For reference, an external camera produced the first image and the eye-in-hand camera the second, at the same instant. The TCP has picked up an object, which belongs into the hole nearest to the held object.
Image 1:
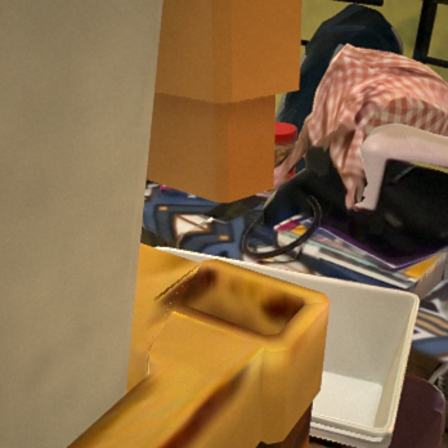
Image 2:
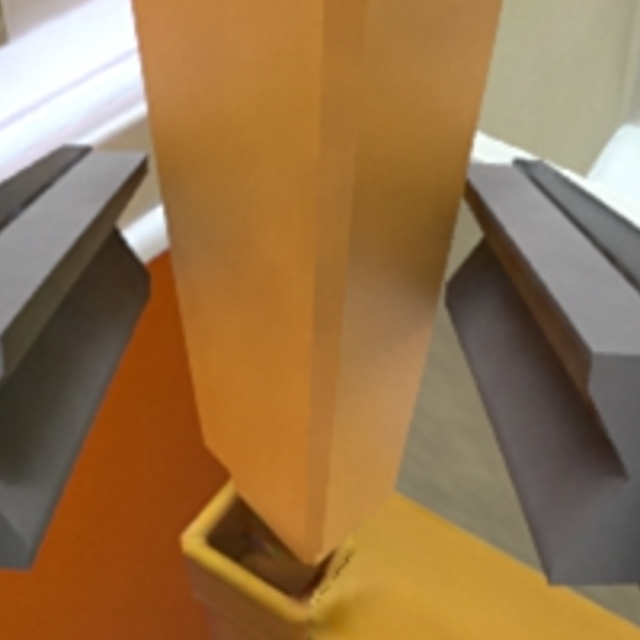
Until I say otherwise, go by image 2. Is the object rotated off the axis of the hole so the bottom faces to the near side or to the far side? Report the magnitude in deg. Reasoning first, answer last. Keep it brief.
If it were straight, the object would be seen about 30° from end-on
It's seen about 23° from end-on
Its top leans 30 - 23 = 7° to the near side, so its bottom points to the far side
Answer: 7° to the far side

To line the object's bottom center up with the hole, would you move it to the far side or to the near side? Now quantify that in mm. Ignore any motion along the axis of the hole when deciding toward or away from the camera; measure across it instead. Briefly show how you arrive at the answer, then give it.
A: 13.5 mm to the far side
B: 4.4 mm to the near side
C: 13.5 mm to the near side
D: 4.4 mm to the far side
Image 2: bottom at (297, 501), hole at (267, 544)
Image 1: bottom at (208, 182), hole at (241, 300)
Let g be the gap along the axis, d the offset away from image 2's camera, and s the offset to the right in image 2
s ≈ 6.8 mm
In image 2 it looks 8.7 mm out along the axis: 0.45 g + 0.89 d - 0.03 s = 8.7
In image 1 it looks 25.4 mm out along the axis: 0.82 g - 0.56 d - 0.06 s = 25.4
Solving: g = 28.5 mm, d = -4.4 mm
Answer: D

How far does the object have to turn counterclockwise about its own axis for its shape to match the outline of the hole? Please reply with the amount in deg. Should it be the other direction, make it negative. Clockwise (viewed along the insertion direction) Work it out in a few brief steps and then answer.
Across its bottom, its midline runs from (267, 524) to (325, 478)
Matched to the hole, that would run from (274, 530) to (318, 472)
So it's rolled about 14° clockwise
Answer: 14

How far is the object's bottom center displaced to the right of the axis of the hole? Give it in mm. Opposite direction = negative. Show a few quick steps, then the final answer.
Bottom at (297, 501), hole at (267, 544)
Gap along the axis ≈ 28.3 mm
Pushed straight in, it lands at (296, 560)
Its miss has a component of 28.9 px right
Scale that way ≈ 4.25 px/mm
Offset = 28.9 / 4.25 = 6.8 mm
Answer: 6.8
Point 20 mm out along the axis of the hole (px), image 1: (242, 225)
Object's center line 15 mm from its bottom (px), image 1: (206, 110)
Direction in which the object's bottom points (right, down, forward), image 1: [0.01, 0.88, 0.47]
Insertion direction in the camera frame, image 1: [0.00, 0.82, 0.58]
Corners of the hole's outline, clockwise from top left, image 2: (243, 490), (335, 547), (293, 602), (199, 541)
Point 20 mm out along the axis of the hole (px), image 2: (265, 503)
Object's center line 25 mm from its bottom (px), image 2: (297, 449)
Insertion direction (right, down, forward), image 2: [0.00, 0.63, 0.77]
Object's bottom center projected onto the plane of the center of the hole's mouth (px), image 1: (211, 291)

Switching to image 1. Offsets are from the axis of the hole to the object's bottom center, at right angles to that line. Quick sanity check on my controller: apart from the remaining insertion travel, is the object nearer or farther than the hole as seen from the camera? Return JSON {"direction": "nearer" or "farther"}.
{"direction": "farther"}

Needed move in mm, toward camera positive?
3.9 mm

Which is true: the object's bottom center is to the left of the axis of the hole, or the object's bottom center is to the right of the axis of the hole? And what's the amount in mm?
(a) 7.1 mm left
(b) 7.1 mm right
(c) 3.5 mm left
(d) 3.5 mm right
a

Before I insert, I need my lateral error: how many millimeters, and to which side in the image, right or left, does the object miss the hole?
7.1 mm, left
